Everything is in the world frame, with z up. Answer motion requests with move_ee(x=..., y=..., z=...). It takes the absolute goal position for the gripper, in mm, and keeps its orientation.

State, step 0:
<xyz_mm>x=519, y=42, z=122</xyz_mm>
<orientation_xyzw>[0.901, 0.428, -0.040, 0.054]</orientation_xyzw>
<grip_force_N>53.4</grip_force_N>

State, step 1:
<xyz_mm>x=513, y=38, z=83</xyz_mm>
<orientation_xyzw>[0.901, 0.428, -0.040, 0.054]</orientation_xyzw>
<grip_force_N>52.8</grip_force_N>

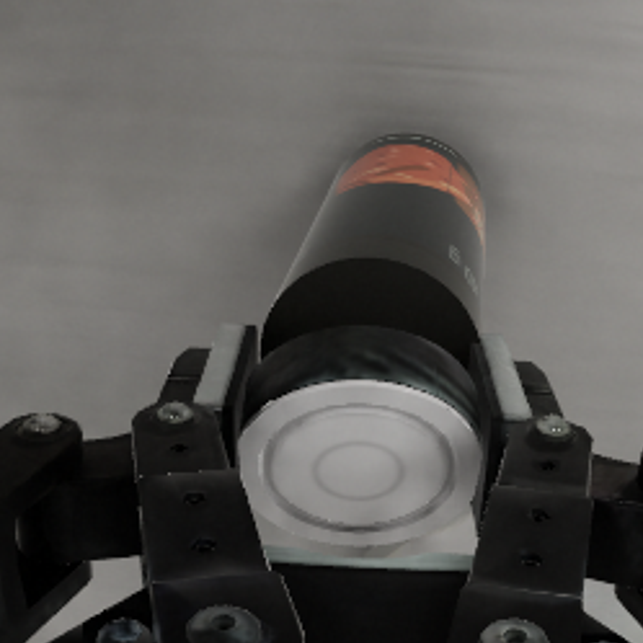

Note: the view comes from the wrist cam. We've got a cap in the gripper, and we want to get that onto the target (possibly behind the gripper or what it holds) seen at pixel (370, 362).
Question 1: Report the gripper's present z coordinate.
83
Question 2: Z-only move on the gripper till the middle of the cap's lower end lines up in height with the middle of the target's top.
move_ee(x=513, y=38, z=71)
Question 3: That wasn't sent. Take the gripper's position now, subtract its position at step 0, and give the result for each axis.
x=-6, y=-4, z=-39
